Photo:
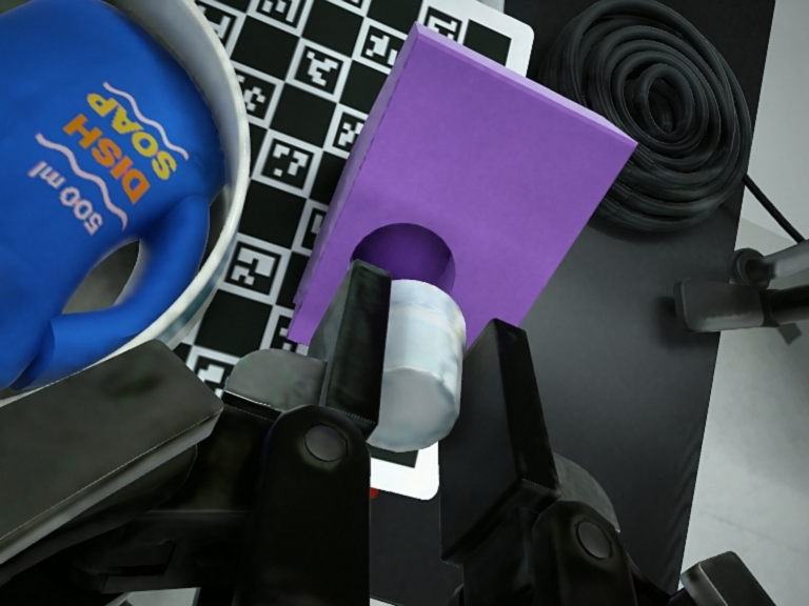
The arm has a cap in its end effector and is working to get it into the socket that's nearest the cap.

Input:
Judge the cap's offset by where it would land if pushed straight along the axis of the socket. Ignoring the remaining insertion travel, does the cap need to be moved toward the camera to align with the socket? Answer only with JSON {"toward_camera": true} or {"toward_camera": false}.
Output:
{"toward_camera": false}
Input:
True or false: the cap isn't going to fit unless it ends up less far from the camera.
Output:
False
